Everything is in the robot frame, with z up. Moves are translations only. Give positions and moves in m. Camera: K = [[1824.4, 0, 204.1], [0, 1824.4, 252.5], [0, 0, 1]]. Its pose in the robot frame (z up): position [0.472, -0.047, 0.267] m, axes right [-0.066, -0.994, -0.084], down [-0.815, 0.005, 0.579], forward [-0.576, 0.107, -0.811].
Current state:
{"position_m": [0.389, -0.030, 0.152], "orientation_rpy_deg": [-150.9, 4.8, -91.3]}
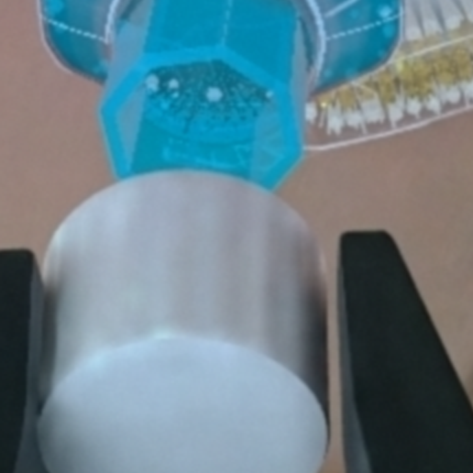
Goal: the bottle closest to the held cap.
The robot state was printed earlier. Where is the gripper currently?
[0.389, -0.030, 0.152]
